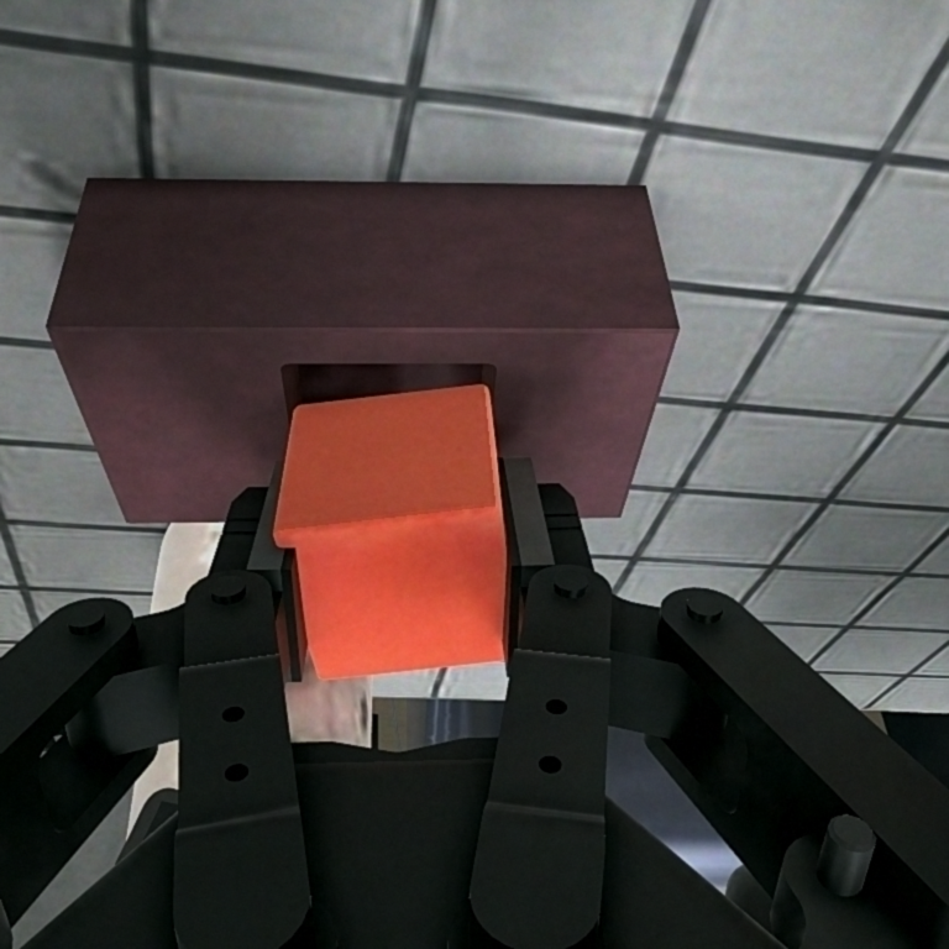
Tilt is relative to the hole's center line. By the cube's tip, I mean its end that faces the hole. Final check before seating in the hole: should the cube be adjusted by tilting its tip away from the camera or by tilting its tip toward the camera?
It should be adjusted by tilting its tip 16° toward the camera.
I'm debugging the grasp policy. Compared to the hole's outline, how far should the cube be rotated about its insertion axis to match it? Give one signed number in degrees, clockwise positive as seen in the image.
9°
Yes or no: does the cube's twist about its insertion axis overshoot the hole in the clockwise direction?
No
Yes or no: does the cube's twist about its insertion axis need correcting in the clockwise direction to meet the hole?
Yes
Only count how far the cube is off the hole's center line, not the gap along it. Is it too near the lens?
Yes
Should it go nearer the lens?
No
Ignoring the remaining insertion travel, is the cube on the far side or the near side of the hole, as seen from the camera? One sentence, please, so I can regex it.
It is on the near side.
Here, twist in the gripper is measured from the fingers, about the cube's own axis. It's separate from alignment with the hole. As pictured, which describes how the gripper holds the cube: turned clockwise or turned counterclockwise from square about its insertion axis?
It's held turned counterclockwise from square.
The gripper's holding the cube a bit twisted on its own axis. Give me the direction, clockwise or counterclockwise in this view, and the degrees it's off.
Counterclockwise, 7°
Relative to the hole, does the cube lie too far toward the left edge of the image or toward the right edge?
It lies too far toward the right edge.
